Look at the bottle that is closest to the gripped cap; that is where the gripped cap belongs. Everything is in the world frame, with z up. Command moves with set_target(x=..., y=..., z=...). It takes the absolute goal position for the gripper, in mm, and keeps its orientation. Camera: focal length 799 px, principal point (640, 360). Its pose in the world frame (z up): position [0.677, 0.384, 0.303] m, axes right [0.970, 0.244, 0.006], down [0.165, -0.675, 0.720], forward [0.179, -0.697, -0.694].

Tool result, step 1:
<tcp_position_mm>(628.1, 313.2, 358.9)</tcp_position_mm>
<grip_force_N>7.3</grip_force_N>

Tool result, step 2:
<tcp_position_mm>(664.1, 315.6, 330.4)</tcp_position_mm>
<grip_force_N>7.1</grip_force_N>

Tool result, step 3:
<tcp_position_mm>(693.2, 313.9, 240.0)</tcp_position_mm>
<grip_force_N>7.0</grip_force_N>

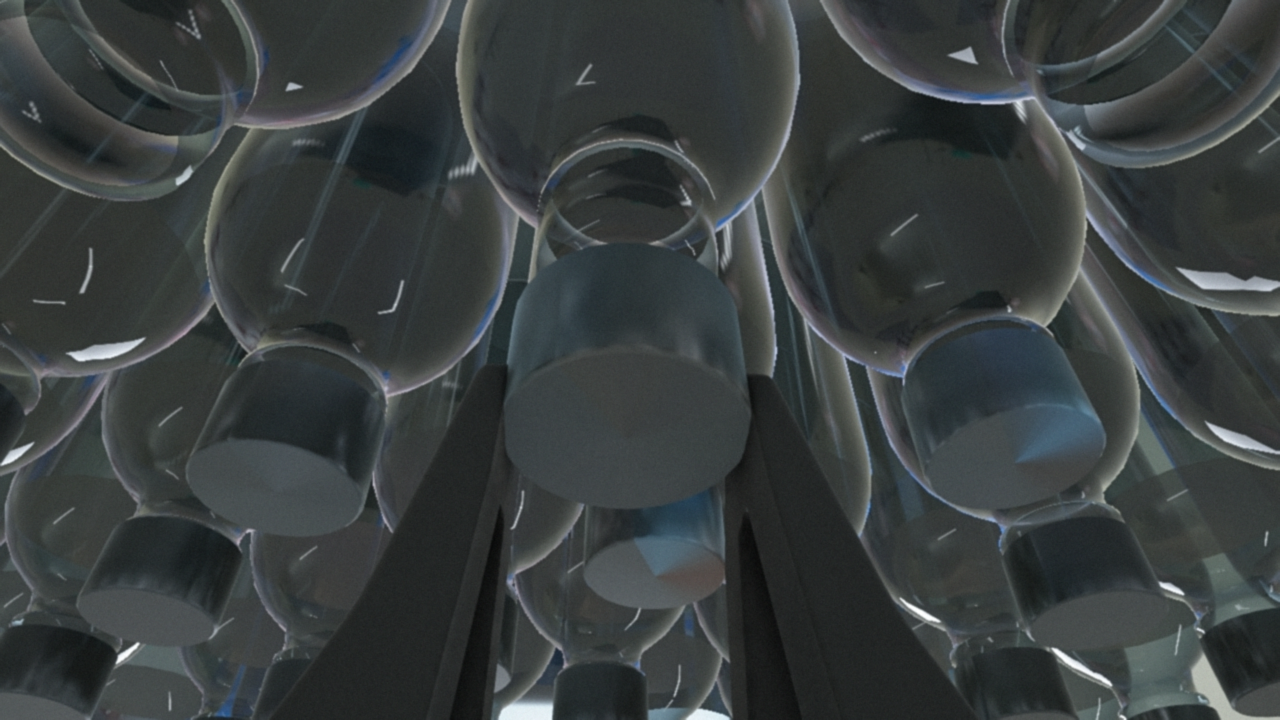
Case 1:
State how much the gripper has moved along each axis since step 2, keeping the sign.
(29.1, -1.7, -90.4)
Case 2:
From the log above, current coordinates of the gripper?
(693.2, 313.9, 240.0)
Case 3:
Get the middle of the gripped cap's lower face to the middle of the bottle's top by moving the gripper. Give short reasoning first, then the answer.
Now at (693.2, 313.9, 240.0)
Move by (0.4, -1.8, -9.1)
x: 693.2 + 0.4 = 693.6
y: 313.9 - 1.8 = 312.1
z: 240.0 - 9.1 = 230.9
So: set_target(x=693.6, y=312.1, z=230.9)
